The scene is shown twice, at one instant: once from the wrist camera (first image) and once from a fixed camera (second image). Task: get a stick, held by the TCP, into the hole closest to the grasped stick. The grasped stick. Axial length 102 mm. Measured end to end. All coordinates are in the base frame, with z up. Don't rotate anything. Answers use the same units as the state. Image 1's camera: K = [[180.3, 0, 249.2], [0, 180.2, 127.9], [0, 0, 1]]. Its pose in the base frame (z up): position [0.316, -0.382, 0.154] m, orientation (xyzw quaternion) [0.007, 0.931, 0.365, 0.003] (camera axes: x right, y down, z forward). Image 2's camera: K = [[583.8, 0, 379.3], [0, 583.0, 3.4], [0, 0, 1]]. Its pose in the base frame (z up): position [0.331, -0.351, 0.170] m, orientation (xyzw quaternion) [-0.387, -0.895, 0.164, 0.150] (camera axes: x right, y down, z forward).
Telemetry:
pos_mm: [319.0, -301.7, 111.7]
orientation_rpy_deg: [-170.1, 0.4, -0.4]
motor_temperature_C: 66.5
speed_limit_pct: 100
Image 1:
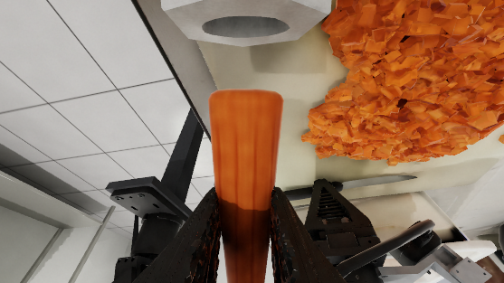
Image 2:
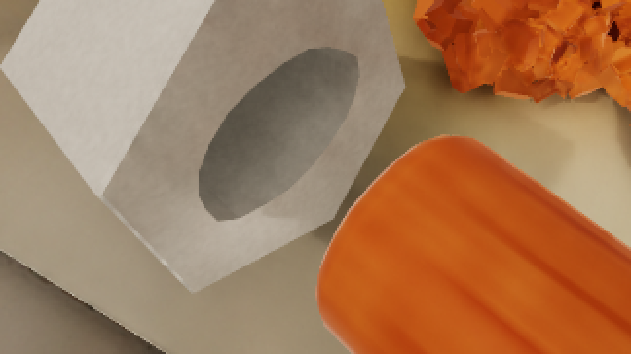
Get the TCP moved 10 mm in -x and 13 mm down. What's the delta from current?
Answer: [-10.0, 0.0, -13.0]

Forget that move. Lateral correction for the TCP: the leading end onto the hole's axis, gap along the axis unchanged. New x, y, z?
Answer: [318.3, -301.5, 111.4]
